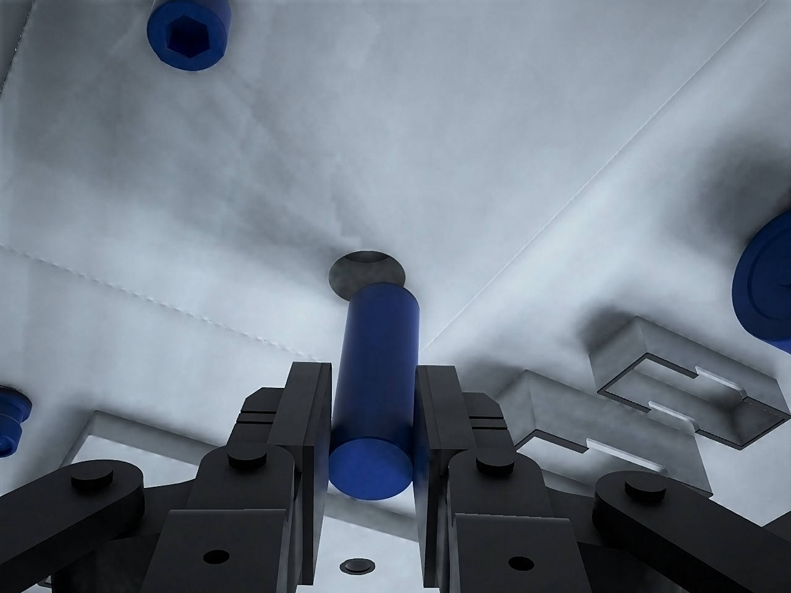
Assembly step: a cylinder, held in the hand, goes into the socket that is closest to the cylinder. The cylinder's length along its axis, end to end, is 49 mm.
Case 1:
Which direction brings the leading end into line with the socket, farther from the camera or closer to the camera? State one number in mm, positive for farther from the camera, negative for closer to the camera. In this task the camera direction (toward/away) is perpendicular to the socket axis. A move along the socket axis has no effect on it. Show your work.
Leading end at (384, 310), socket at (366, 278)
Gap along the axis ≈ 4.9 mm
Pushed straight in, it lands at (383, 294)
Its miss has a component of 16.1 px farther from the camera
Scale that way ≈ 3.11 px/mm
Offset = 16.1 / 3.11 = 5.2 mm
Answer: -5.2
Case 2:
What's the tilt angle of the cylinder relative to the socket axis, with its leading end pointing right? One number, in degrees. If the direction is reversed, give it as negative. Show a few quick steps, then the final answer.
Leading end at (384, 310)
30 mm back along its center line: (376, 399)
If it were straight, that would be at (387, 420)
The difference has a component of 10.9 px left
At about 5.07 px/mm, that's 10.9 / 5.07 = 2.1 mm
Its back end leans asin(2.1 / 30) = 4° that way, so its leading end points right
Answer: 4
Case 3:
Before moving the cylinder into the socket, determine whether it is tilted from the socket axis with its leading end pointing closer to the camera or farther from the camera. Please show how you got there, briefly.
Leading end at (384, 310)
30 mm back along its center line: (376, 399)
If it were straight, that would be at (387, 420)
The difference has a component of 18.6 px closer to the camera
At about 3.02 px/mm, that's 18.6 / 3.02 = 6.2 mm
Its back end leans asin(6.2 / 30) = 12° that way, so its leading end points farther from the camera
Answer: farther
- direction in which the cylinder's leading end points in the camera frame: [0.04, -0.57, 0.82]
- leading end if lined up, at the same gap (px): (367, 294)
